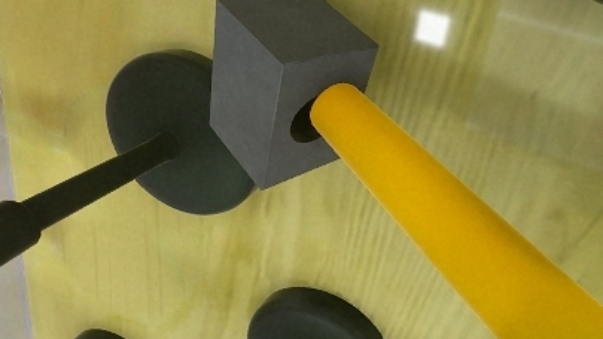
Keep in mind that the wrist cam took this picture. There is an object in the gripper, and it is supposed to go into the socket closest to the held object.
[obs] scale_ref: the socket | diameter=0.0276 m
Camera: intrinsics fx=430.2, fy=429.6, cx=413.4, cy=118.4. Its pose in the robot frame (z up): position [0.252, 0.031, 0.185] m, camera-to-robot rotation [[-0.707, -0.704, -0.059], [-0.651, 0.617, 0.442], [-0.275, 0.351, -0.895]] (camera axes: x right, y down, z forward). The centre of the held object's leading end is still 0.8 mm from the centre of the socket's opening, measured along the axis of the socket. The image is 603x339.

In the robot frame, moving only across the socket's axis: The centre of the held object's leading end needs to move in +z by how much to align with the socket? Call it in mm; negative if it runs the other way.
3.6
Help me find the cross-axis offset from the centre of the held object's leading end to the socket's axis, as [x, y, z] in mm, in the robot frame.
[-0.7, 8.1, 3.6]
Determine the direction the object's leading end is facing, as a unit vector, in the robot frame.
[0.87, 0.25, -0.42]
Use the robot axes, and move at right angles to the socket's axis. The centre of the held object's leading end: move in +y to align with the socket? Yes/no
yes
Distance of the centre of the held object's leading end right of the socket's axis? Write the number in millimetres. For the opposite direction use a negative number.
8.7
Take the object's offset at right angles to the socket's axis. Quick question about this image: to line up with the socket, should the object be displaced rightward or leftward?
It should be displaced leftward.
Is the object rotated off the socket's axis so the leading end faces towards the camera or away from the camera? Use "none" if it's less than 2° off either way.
none
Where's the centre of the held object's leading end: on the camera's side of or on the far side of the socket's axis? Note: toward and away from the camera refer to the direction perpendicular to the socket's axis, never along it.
camera's side
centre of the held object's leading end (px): (331,103)
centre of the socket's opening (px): (317,118)
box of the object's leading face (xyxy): [308, 81, 353, 124]
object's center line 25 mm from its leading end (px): (367,139)
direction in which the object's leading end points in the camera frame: [-0.67, -0.61, 0.43]
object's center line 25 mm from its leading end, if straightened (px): (368,139)
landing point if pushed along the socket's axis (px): (330,102)
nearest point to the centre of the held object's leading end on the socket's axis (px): (318,119)
